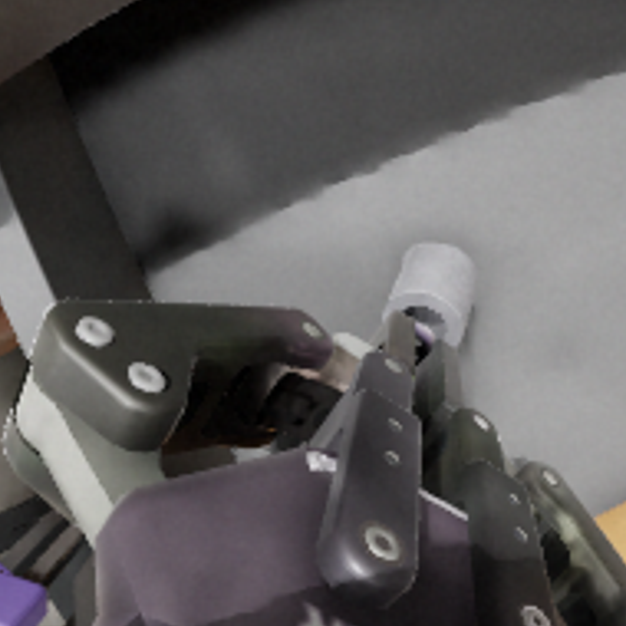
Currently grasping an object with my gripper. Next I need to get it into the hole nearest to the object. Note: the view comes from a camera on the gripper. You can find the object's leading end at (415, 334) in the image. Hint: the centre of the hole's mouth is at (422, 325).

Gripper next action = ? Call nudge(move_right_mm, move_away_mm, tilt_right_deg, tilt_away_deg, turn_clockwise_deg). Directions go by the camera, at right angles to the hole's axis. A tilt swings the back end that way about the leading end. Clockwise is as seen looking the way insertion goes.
nudge(0.8, -1.7, -1, -5, 0)

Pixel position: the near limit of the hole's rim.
(429, 307)

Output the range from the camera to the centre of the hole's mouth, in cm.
17.4 cm

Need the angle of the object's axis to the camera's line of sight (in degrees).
47°

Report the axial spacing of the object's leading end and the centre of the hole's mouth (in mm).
2.5 mm

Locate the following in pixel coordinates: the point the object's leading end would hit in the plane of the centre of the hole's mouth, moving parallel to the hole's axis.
(417, 329)
